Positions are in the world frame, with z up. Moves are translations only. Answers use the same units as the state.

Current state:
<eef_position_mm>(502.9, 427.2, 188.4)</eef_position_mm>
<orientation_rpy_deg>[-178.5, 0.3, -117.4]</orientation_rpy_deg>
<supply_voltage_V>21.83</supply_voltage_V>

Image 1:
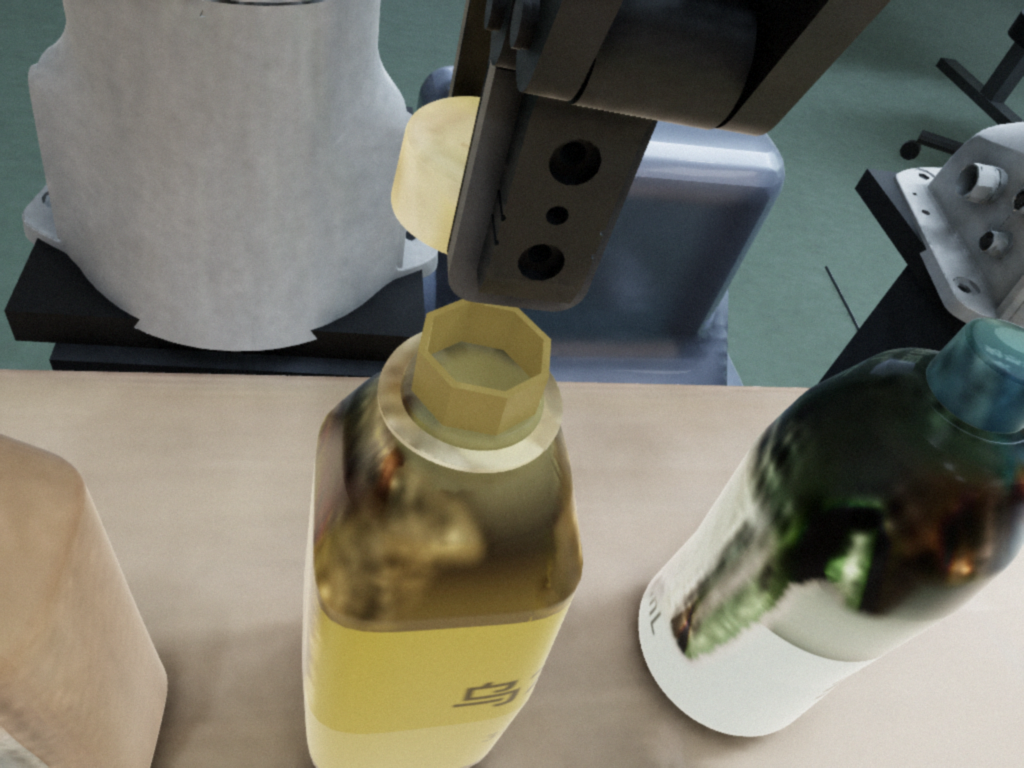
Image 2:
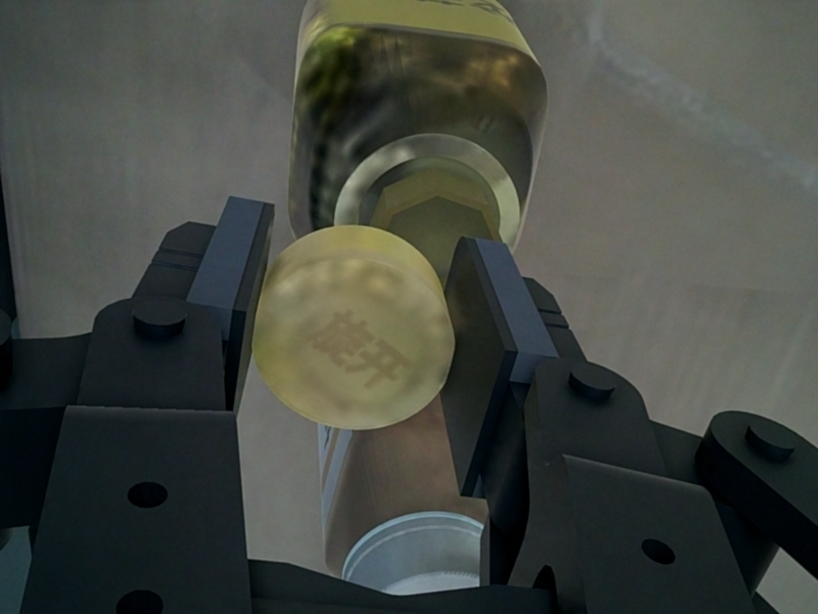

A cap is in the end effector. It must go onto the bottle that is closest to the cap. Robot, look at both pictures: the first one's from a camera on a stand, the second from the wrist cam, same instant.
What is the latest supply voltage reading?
21.83 V

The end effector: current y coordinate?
427.2 mm

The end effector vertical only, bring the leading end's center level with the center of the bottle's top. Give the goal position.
(502.9, 427.2, 171.4)
